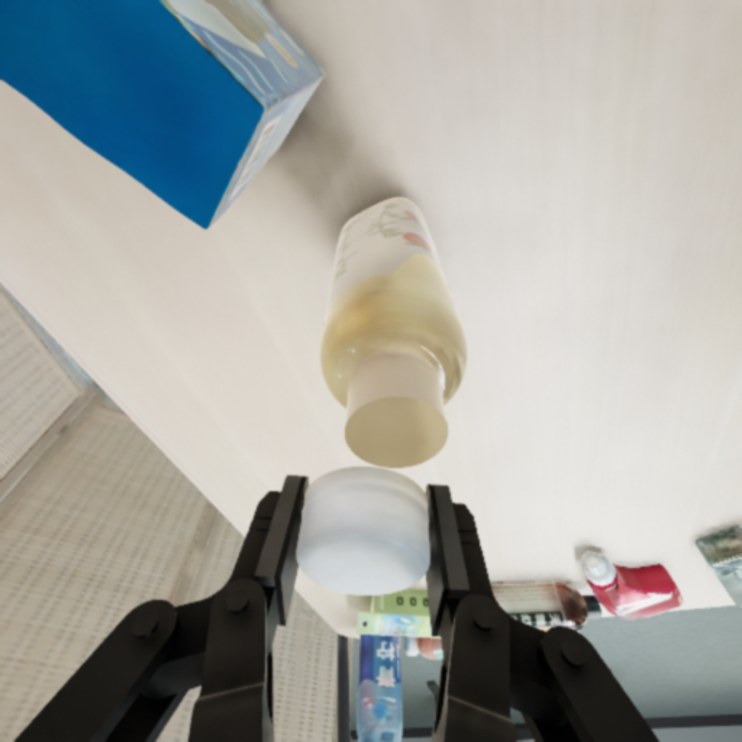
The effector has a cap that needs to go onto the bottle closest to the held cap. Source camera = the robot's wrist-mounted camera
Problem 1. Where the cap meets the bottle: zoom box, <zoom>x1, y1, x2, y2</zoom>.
<zoom>230, 320, 510, 600</zoom>
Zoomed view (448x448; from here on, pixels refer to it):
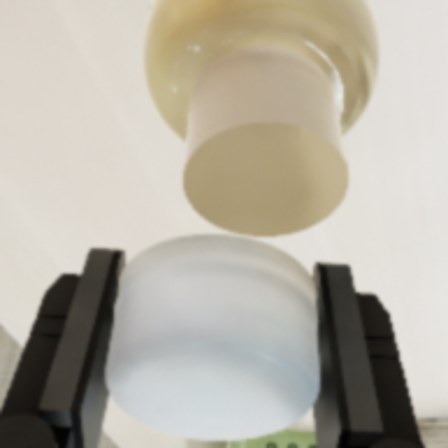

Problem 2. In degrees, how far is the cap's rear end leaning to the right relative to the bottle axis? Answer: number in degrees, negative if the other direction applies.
-1

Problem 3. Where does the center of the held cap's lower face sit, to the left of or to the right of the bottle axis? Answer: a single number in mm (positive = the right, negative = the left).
-10.2

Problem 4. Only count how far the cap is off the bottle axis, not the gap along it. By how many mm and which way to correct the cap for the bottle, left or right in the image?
10.2 mm right

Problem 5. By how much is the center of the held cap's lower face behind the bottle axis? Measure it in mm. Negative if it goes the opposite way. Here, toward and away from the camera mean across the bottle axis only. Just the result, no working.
+15.7

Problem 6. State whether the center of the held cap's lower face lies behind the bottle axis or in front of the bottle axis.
behind

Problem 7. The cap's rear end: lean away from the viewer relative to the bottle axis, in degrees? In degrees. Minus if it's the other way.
0
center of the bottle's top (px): (265, 184)
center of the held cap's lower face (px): (216, 295)
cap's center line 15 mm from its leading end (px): (213, 366)
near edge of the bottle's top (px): (267, 121)
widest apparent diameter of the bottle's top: 167 px
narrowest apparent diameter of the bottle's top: 115 px
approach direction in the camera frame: [0.02, -0.61, 0.79]
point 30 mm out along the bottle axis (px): (270, 312)
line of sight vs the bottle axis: 47°
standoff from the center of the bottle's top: 16.5 mm
